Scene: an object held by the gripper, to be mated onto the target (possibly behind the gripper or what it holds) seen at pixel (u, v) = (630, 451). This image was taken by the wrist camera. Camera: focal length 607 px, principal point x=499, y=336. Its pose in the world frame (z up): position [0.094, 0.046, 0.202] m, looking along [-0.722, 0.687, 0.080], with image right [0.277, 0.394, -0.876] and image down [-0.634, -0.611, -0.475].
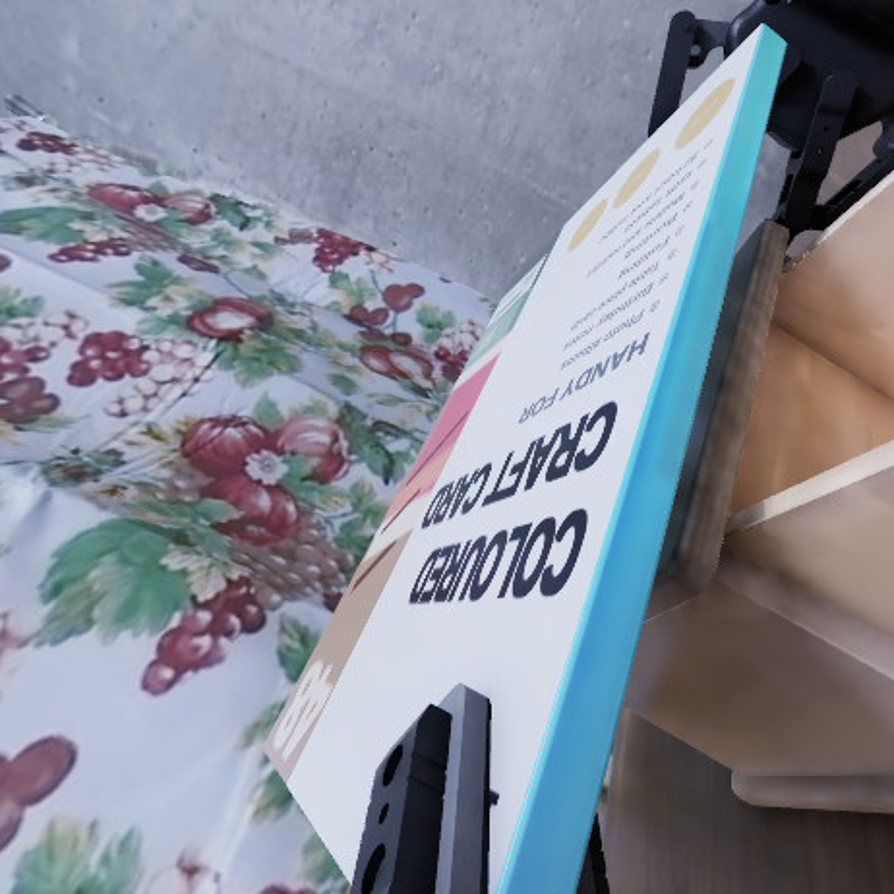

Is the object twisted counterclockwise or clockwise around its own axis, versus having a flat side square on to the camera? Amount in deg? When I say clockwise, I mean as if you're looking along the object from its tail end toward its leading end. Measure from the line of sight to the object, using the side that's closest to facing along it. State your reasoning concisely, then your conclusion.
Across its leading end, its midline runs from x=346, y=837 to x=621, y=200
Square to the camera, that would run from x=330, y=731 to x=705, y=136
So it's rolled about 29° counterclockwise
Final answer: 29 degrees counterclockwise

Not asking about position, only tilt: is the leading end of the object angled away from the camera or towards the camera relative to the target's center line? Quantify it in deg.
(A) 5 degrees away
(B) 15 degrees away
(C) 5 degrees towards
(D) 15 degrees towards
B

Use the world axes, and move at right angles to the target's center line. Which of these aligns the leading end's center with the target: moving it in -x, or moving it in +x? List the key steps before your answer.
Move down in the image ≈ -8.2 mm, along [-0.63, -0.78, 0.00]
Move away from the camera ≈ 1.2 mm, along [-0.78, 0.63, 0.00]
x: -8.2 × -0.63 + 1.2 × -0.78 = 4.2 mm
Final answer: +x

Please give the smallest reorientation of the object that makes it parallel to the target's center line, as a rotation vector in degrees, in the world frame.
[-6, -14, 0]

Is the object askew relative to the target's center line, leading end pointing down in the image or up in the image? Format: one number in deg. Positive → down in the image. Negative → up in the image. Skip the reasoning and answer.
4

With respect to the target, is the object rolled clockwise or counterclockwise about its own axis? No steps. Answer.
clockwise

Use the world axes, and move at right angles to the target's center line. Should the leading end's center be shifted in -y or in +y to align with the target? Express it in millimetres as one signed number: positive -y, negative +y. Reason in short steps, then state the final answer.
Move down in the image ≈ -8.2 mm, along [-0.63, -0.78, 0.00]
Move away from the camera ≈ 1.2 mm, along [-0.78, 0.63, 0.00]
y: -8.2 × -0.78 + 1.2 × 0.63 = 7.2 mm
Final answer: -7.2

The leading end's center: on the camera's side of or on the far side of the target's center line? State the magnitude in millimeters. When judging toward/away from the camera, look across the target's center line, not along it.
Hard to tell from this view: probably between 7.0 mm to the camera's side and 9.0 mm to the far side. I'd look again from closer, or from another side.

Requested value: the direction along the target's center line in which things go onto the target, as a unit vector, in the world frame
[0.00, 0.00, -1.00]

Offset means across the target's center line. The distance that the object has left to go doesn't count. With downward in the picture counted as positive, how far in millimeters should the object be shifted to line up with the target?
-8.2 mm

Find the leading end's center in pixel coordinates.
x=527, y=418

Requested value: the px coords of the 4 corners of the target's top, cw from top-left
x=767, y=211, x=671, y=568, x=506, y=666, x=613, y=405

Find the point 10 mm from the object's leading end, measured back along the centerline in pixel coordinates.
x=507, y=405

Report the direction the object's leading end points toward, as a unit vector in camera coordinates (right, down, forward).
[0.82, 0.55, 0.18]

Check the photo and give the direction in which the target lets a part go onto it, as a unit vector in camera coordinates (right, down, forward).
[0.88, 0.47, -0.08]

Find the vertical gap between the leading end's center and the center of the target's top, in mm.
42.0

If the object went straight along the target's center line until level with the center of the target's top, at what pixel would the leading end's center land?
x=620, y=470

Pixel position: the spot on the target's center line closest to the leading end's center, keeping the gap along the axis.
x=537, y=400
